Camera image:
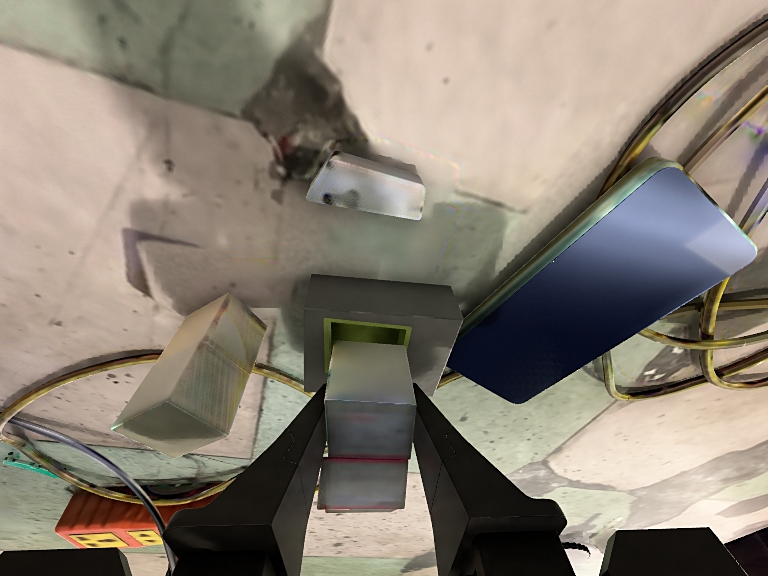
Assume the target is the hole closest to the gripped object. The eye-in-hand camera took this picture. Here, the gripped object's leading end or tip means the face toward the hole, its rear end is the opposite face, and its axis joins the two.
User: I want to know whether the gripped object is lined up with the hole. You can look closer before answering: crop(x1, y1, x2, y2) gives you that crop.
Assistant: crop(230, 270, 460, 500)
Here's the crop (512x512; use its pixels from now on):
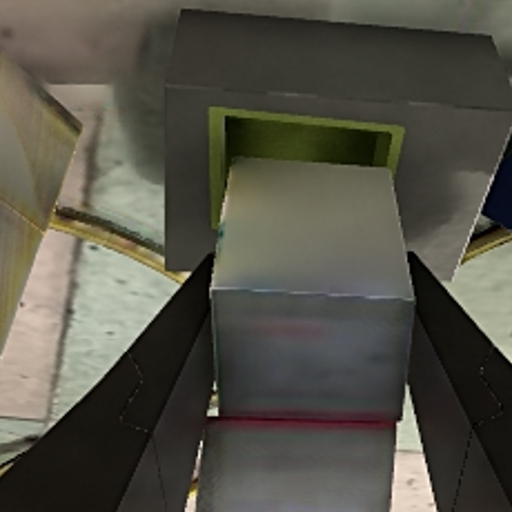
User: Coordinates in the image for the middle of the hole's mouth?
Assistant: (302, 177)
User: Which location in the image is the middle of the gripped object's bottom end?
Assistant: (310, 217)
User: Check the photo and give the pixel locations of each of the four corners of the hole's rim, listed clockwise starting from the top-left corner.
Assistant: (220, 116), (398, 127), (371, 230), (213, 223)
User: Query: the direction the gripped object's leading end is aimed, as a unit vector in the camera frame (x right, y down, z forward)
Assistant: [-0.04, -0.41, 0.91]
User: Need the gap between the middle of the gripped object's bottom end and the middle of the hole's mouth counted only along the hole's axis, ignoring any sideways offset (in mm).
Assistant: 11.4 mm
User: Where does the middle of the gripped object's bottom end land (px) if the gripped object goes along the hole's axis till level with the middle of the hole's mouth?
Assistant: (309, 182)
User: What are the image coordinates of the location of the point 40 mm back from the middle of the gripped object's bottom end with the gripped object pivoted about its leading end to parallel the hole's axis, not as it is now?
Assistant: (315, 377)
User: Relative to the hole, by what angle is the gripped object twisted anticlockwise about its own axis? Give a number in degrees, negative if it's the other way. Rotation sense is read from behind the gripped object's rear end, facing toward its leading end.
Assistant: 3
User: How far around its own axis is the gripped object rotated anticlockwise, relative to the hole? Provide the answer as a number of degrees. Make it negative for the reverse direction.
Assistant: 3
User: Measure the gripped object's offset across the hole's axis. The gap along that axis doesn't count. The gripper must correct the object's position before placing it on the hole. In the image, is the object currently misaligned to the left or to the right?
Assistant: To the right
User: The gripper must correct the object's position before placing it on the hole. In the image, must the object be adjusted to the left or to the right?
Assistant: To the left
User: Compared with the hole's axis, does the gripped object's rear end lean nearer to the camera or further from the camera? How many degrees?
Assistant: Nearer, 12°
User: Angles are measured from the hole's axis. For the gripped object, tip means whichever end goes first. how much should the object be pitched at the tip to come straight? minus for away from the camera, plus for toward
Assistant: +12°
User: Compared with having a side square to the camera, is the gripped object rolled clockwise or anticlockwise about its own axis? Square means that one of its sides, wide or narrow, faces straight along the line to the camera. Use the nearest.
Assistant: Clockwise
